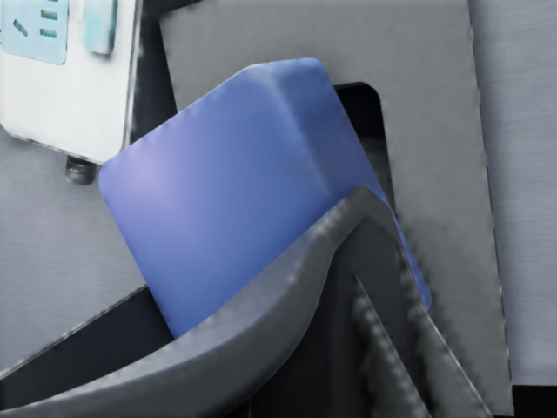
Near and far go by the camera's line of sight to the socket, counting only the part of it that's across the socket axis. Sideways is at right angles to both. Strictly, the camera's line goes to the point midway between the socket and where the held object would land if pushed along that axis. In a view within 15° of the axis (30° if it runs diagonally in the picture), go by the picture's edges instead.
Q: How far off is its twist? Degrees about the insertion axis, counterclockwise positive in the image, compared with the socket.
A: +16

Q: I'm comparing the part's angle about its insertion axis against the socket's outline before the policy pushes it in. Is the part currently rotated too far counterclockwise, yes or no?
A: Yes.

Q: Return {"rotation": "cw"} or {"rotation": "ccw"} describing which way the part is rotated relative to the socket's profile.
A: {"rotation": "ccw"}

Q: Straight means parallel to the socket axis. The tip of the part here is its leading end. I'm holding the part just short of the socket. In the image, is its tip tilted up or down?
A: Up

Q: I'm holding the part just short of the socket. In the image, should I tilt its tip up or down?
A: Down

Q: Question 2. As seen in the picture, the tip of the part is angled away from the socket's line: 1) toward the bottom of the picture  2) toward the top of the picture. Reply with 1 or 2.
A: 2

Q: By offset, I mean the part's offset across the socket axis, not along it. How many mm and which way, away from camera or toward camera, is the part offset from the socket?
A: 5.5 mm toward the camera.

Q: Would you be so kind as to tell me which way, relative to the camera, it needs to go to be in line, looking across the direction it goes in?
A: Away from the camera

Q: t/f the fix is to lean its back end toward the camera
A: true

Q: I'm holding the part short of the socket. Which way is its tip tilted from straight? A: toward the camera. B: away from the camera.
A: A
